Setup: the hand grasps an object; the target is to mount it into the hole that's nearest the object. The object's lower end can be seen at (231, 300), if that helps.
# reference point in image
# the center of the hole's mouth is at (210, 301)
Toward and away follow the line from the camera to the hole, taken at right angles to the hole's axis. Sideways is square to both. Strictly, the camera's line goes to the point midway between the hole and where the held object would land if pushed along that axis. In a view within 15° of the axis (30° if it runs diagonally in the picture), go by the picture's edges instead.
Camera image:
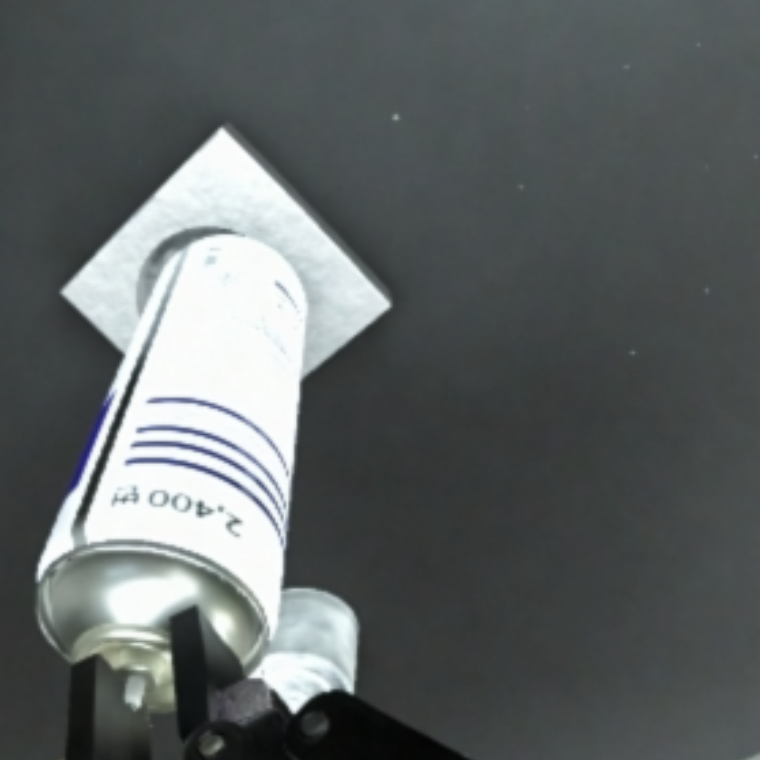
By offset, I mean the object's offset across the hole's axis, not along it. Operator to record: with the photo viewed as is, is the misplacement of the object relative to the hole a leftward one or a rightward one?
Rightward

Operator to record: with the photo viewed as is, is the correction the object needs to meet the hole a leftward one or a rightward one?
Leftward

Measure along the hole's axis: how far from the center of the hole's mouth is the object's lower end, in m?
Hard to tell from this far: about 0.0000 to 0.0170 m. A closer look would help.
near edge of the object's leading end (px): (263, 241)
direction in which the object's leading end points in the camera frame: [0.13, -0.59, 0.80]

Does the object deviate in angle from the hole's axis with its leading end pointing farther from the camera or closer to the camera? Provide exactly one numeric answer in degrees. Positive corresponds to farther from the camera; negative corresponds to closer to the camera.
-7

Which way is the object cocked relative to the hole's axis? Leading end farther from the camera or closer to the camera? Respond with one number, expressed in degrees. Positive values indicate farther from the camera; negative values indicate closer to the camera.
-7

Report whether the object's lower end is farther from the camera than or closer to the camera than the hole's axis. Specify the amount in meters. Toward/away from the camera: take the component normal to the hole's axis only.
closer, 0.0090 m
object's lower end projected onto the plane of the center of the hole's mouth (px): (235, 291)
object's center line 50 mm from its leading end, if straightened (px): (209, 346)
